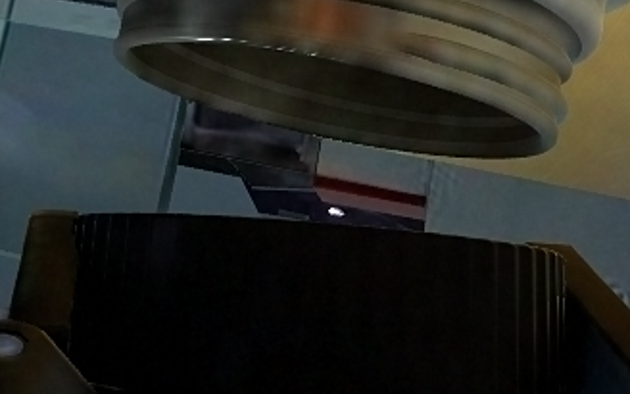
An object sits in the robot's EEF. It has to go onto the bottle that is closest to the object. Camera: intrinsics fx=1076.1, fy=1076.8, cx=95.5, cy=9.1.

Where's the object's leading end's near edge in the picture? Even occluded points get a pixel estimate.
[311, 220]

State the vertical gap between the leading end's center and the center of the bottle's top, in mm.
16.4

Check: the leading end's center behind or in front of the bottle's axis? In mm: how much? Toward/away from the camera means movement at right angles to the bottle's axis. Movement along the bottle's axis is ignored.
15.6 mm behind

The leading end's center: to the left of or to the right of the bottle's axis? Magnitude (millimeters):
1.4 mm right

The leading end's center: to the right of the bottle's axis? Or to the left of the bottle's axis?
Right

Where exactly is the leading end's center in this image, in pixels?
[307, 236]

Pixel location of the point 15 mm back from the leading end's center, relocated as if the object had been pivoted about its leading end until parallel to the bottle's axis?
[286, 342]

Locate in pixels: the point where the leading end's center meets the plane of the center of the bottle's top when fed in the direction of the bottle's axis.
[328, 125]

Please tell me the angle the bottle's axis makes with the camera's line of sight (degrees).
80

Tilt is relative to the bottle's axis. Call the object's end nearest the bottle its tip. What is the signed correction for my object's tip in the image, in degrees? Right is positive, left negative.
9°

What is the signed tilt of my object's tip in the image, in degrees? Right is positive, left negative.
-9°

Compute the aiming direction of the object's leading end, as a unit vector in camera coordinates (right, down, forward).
[0.09, -0.97, 0.24]

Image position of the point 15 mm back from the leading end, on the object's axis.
[303, 345]

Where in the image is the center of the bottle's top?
[322, 105]
